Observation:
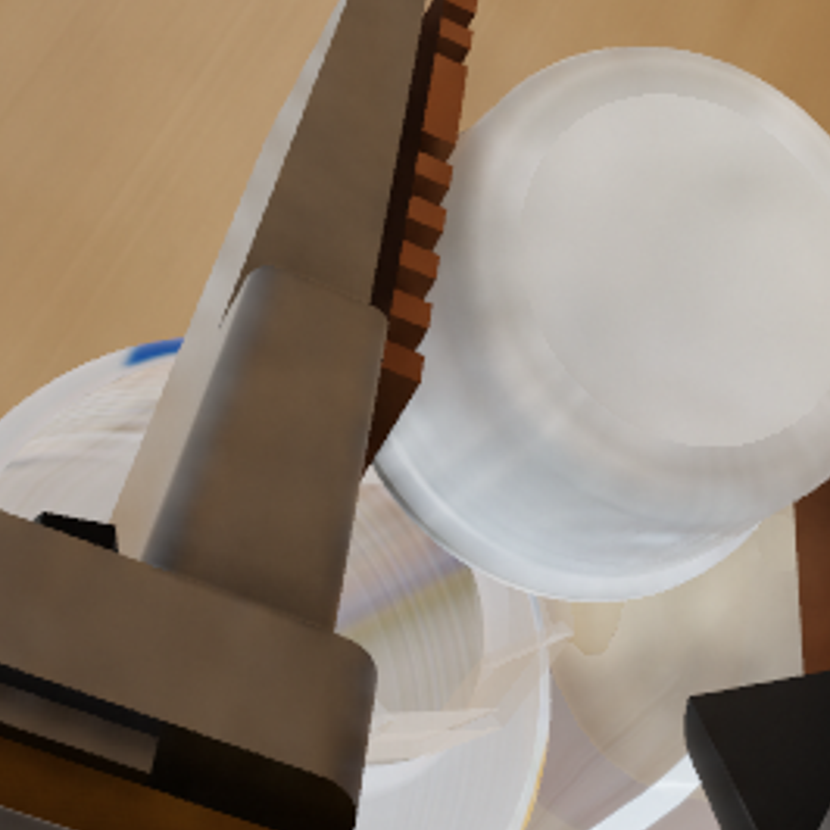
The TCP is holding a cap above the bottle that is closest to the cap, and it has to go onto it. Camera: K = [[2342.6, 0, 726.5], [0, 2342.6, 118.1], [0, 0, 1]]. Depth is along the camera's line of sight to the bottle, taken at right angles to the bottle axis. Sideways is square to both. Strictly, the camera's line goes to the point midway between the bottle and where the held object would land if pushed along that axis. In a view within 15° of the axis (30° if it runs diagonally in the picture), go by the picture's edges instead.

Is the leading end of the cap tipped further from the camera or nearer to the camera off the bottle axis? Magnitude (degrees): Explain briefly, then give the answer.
Leading end at (572, 355)
10 mm back along its center line: (640, 304)
If it were straight, that would be at (654, 304)
The difference has a component of 12.1 px nearer to the camera
At about 14.07 px/mm, that's 12.1 / 14.07 = 0.9 mm
Its tail end leans asin(0.9 / 10) = 5° that way, so its leading end points further from the camera
So: 5 degrees further

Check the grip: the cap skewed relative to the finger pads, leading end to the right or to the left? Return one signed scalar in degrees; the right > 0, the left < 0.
-1

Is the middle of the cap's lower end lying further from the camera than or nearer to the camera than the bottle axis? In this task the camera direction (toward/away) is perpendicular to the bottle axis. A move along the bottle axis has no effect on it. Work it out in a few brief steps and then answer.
Leading end at (572, 355), bottle at (431, 572)
Gap along the axis ≈ 36.6 mm
Pushed straight on, it lands at (334, 503)
Its miss has a component of 52.1 px nearer to the camera
Scale that way ≈ 12.33 px/mm
Offset = 52.1 / 12.33 = 4.2 mm
So: Nearer
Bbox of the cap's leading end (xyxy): [332, 125, 792, 603]
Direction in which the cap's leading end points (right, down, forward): [-0.45, 0.38, 0.81]
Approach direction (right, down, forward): [-0.53, 0.37, 0.76]
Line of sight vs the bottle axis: 28 degrees
